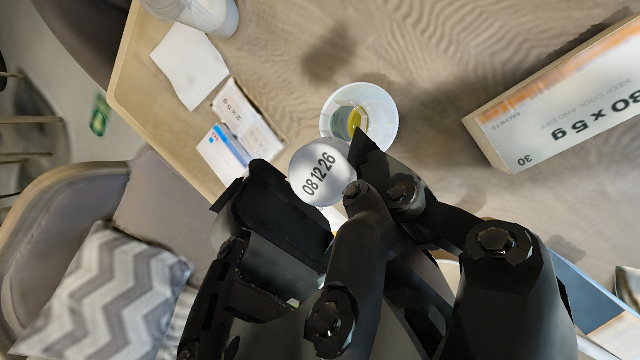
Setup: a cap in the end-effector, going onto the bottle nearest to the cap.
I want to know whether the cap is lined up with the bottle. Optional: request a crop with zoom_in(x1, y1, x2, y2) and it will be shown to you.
zoom_in(240, 70, 420, 250)
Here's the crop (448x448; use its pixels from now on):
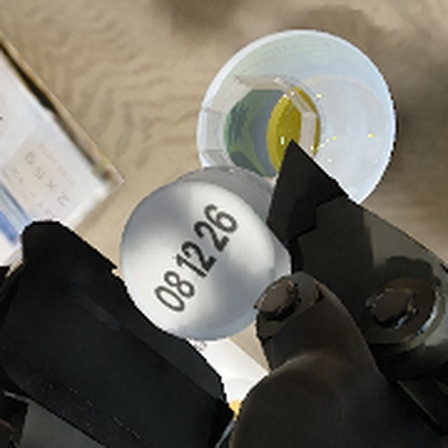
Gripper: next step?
Swing the cap's rear end 3 degrees up in the image, pivoting on its leading end. Shift the cap 2.0 mm right and 22.5 mm up in the image. Then push it straight on.
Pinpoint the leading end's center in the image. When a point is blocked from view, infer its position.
[224, 240]
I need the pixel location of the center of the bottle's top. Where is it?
[252, 133]
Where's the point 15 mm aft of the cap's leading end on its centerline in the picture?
[201, 257]
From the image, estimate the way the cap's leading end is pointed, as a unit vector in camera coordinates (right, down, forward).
[0.33, -0.27, 0.90]
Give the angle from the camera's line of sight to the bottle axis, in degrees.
13
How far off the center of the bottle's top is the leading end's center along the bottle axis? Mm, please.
Can't tell exactly from nearly end-on: about 6 to 20 mm. A side view would settle it.
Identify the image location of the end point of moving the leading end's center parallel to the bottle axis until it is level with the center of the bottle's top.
[241, 229]
